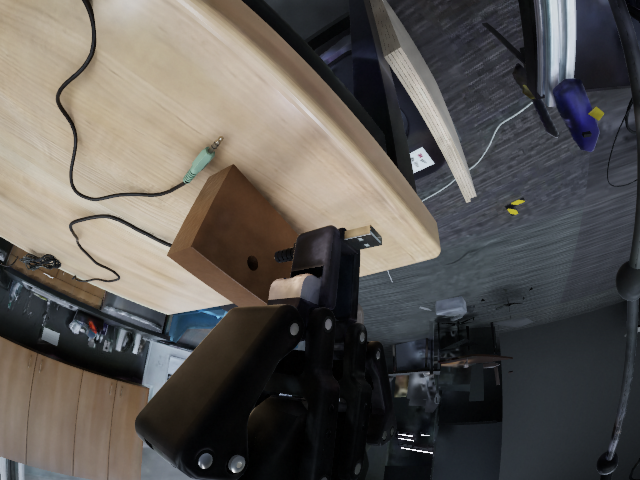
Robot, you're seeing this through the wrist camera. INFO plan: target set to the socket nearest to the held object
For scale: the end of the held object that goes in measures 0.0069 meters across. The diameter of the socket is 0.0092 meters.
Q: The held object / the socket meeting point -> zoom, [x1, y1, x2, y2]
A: [220, 200, 320, 300]
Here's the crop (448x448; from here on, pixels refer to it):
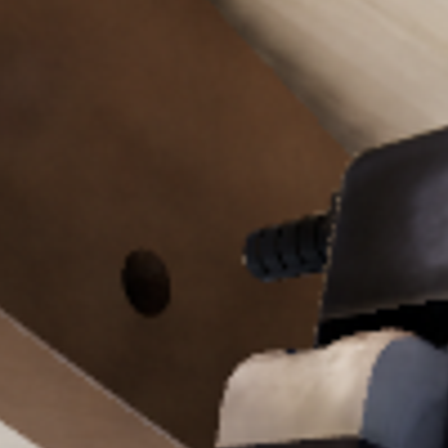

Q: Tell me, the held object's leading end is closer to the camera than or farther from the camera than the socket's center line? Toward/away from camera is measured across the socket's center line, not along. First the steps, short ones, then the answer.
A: Leading end at (259, 256), socket at (146, 282)
Gap along the axis ≈ 21.5 mm
Pushed straight in, it lands at (131, 284)
Its miss has a component of 15.5 px closer to the camera
Scale that way ≈ 5.16 px/mm
Offset = 15.5 / 5.16 = 3.0 mm
Answer: Closer
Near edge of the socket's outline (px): (123, 288)
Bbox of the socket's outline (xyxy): [122, 248, 170, 317]
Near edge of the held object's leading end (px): (241, 260)
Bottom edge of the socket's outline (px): (154, 317)
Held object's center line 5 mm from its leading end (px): (290, 249)
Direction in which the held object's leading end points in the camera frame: [-0.82, 0.20, 0.54]
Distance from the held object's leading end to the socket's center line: 3.0 mm
